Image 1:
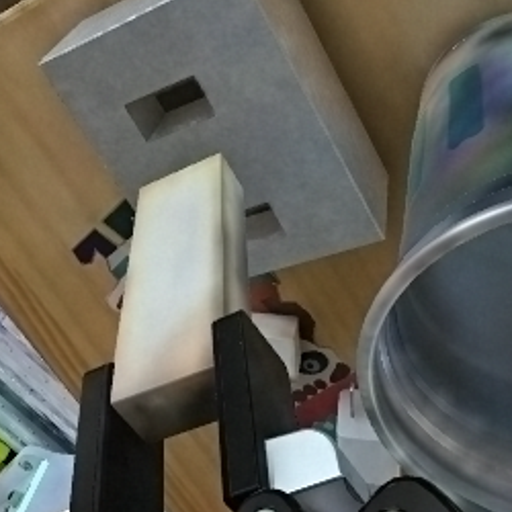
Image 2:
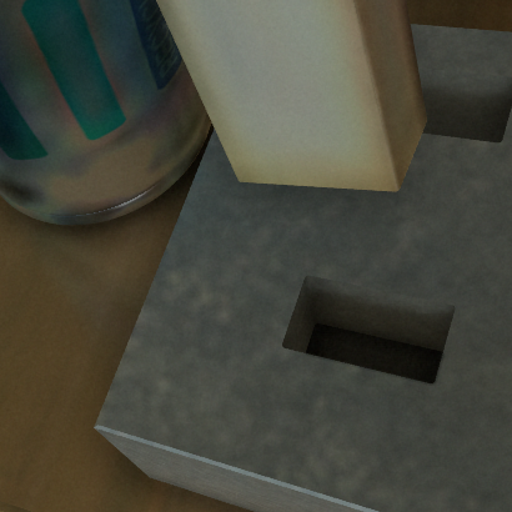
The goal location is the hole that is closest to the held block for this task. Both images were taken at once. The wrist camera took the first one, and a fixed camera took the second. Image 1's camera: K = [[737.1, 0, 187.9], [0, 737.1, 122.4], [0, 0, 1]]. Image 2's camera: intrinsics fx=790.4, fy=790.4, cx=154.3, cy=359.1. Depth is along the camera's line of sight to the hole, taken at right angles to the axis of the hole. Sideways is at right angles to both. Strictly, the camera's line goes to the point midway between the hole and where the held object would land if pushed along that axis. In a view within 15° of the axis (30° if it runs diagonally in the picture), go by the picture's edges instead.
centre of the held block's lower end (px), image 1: (191, 188)
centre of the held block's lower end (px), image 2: (329, 153)
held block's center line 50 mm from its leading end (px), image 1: (185, 314)
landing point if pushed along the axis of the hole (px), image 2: (340, 249)

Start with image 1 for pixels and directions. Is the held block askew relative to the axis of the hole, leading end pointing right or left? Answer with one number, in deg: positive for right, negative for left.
-12.0

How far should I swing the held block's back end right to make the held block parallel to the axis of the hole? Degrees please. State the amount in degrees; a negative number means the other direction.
-12.0
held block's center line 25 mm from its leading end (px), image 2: (286, 16)
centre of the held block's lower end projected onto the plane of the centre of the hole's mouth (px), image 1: (214, 137)
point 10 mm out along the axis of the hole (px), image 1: (160, 125)
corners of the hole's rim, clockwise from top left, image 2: (305, 274), (456, 305), (434, 384), (280, 347)
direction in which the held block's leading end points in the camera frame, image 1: [0.03, -0.49, 0.87]

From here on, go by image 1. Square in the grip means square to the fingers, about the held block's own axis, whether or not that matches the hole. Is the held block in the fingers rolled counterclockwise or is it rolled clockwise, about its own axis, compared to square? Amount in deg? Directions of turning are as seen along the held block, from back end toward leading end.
clockwise, 1.3 degrees
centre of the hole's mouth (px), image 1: (169, 110)
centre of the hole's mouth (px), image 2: (366, 326)
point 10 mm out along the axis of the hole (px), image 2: (365, 302)
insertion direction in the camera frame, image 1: [0.25, -0.47, 0.84]

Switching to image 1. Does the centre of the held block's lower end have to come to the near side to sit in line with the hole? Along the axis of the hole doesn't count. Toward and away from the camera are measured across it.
yes

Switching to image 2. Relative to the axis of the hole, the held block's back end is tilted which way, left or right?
left

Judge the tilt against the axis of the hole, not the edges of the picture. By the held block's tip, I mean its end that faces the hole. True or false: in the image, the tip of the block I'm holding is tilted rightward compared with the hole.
True

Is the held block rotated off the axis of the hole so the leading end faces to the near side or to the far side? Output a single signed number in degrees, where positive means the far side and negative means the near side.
-10.2

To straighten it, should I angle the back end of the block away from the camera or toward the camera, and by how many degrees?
Toward the camera, 10.2 degrees
